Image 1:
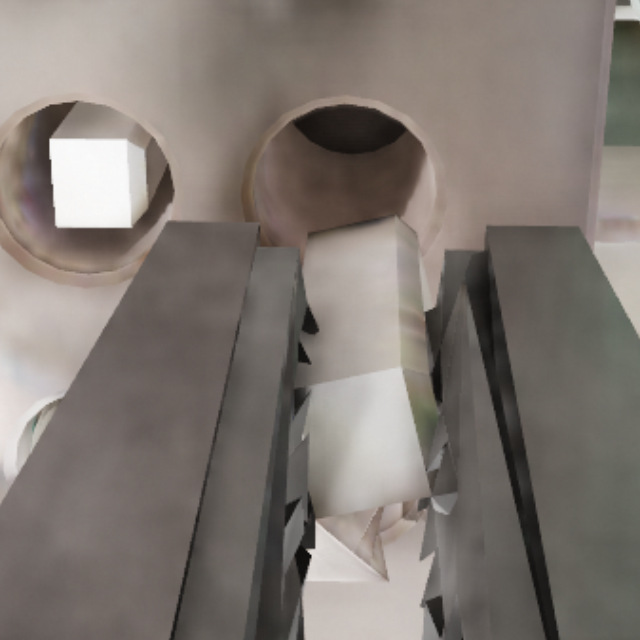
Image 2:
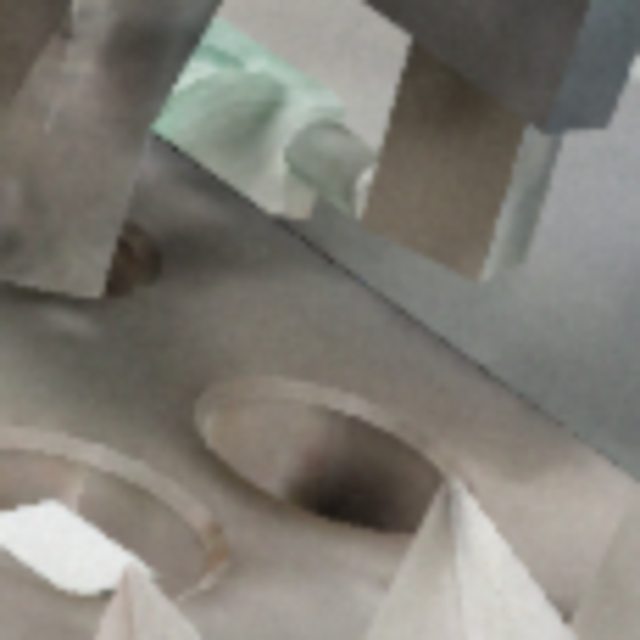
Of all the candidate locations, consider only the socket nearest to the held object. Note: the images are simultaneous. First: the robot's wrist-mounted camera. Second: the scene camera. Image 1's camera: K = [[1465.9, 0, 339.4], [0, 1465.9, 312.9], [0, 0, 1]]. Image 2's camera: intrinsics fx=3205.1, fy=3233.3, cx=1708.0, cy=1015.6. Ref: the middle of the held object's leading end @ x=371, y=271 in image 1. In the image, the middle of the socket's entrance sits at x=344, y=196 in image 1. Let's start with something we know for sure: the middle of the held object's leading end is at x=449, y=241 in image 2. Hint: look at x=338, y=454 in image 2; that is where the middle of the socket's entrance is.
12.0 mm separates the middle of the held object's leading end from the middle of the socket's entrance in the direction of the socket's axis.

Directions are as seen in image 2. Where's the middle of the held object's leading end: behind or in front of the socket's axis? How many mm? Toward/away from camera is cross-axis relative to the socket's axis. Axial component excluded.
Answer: behind, 1.3 mm
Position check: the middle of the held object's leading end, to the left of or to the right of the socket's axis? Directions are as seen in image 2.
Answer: right
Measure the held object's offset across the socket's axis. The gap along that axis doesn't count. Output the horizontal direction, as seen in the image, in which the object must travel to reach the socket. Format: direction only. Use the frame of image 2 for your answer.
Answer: left
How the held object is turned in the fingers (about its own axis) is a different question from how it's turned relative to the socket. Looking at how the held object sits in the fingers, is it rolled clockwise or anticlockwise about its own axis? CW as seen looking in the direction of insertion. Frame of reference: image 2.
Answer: anticlockwise
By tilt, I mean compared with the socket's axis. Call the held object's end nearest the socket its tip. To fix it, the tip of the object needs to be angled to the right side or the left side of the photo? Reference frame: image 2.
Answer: It needs to be angled to the left side.
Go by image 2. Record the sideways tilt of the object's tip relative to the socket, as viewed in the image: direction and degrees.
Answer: Right, 3.4°
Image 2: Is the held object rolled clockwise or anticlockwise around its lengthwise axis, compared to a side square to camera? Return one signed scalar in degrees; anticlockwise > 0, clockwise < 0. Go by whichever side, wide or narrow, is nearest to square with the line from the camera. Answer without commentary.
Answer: -20.5
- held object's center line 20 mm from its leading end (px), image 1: x=369, y=408
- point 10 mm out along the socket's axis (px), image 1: x=340, y=251
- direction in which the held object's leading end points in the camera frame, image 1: [0.03, -0.33, 0.94]
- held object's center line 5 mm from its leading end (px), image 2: x=476, y=144
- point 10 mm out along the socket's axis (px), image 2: x=402, y=276
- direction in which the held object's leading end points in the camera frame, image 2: [-0.43, 0.80, 0.42]
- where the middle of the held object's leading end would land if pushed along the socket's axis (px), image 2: x=371, y=454
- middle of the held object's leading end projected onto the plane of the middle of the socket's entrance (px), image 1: x=372, y=203
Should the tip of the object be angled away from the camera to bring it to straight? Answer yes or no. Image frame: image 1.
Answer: no
